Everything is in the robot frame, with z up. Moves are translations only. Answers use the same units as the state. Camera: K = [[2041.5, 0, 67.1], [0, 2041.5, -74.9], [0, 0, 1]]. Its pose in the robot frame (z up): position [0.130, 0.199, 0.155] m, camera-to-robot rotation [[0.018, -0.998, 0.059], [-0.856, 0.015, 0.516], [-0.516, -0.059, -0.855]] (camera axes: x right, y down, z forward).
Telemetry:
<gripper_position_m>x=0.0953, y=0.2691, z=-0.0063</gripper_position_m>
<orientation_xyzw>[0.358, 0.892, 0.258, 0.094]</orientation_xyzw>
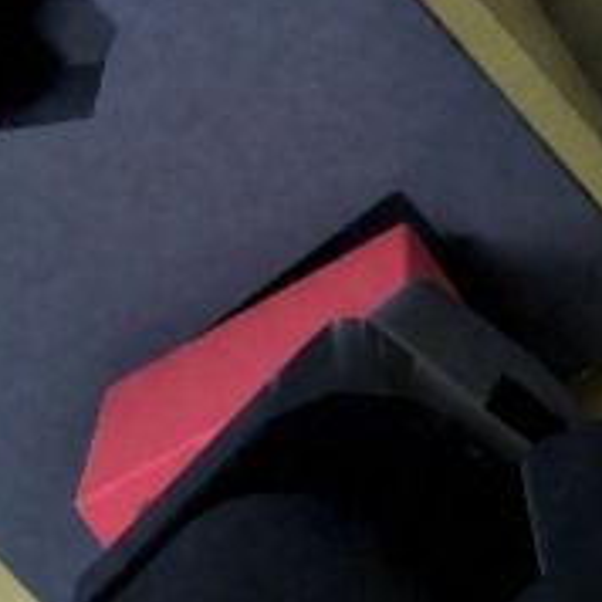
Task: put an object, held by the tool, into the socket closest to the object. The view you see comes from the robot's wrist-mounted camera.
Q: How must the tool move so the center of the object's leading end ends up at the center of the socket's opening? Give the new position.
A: x=0.0964, y=0.2689, z=-0.0083
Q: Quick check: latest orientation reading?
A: [0.358, 0.892, 0.258, 0.094]
